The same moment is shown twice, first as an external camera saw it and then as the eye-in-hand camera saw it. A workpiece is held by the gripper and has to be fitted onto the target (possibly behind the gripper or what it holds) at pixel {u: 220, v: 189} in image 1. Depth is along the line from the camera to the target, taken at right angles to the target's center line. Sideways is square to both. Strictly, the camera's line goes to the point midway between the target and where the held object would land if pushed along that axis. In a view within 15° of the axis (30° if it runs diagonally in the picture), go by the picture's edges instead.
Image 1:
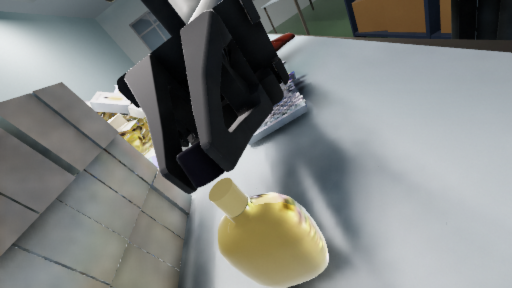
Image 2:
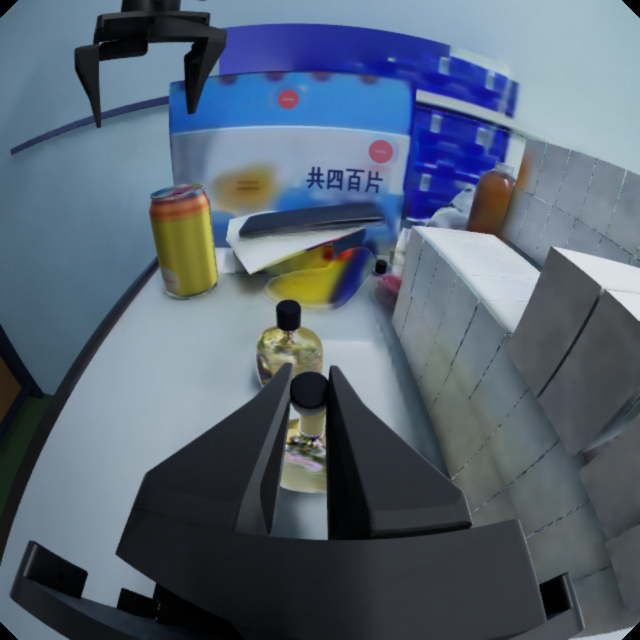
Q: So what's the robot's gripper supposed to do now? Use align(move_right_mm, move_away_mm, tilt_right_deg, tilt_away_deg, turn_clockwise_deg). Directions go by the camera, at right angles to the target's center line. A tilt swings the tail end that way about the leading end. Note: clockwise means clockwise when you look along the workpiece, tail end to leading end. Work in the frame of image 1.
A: align(-1.2, 1.2, -11, -21, 0)
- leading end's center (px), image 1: (213, 177)
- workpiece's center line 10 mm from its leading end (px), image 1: (198, 155)
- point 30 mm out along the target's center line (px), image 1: (165, 133)
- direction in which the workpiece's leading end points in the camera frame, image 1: [0.52, 0.85, 0.11]
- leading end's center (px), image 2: (309, 398)
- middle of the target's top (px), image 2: (313, 409)
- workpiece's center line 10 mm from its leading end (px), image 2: (310, 391)
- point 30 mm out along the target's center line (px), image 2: (315, 358)
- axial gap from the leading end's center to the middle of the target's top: 6.7 mm
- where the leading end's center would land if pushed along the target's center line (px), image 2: (309, 408)
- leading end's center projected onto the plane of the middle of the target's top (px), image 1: (223, 187)
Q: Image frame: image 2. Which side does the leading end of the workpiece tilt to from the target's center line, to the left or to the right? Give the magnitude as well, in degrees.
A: left, 1°
